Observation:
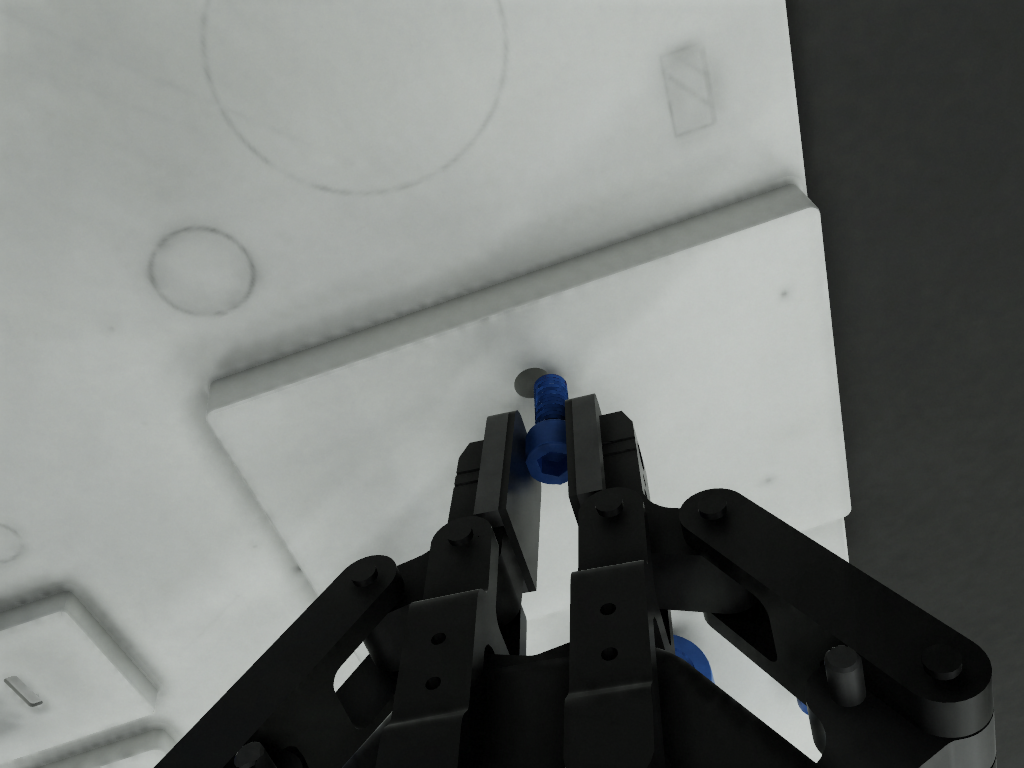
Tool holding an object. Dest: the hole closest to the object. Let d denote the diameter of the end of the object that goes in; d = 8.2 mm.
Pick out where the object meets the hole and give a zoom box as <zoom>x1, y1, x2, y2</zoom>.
<zoom>510, 350, 640, 480</zoom>
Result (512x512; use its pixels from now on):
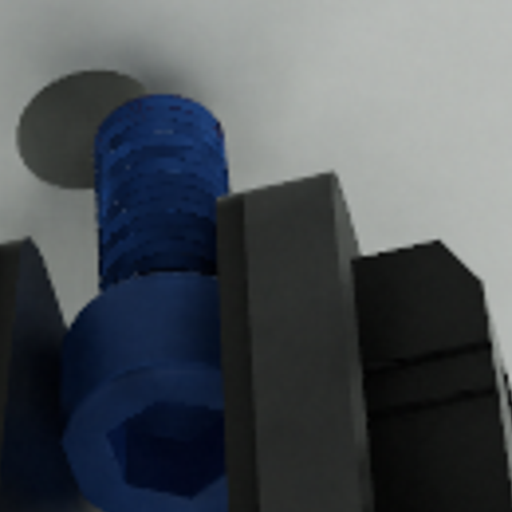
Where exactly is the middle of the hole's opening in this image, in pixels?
(89, 131)
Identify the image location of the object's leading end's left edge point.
(94, 155)
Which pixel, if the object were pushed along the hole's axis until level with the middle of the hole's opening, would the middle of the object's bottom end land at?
(152, 121)
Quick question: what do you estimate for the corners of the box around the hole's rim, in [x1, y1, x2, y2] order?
[18, 72, 158, 189]
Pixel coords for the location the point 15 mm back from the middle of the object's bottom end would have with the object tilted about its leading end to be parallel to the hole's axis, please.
(208, 289)
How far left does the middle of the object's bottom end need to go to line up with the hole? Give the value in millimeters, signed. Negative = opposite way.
3.9
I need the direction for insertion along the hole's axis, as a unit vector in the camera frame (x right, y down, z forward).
[-0.16, -0.58, 0.80]
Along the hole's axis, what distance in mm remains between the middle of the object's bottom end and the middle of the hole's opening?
2.1 mm
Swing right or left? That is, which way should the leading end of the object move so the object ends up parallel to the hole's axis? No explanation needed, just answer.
Left
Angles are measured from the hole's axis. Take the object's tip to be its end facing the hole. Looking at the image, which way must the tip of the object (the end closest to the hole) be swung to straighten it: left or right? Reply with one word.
left
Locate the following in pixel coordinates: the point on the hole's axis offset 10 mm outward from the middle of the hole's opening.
(118, 227)
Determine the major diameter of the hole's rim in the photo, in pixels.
144
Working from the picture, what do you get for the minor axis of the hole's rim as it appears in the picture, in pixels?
114
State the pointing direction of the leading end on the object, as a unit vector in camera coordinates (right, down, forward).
[-0.01, -0.61, 0.80]
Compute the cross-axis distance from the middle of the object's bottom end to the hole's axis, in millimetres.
4.0
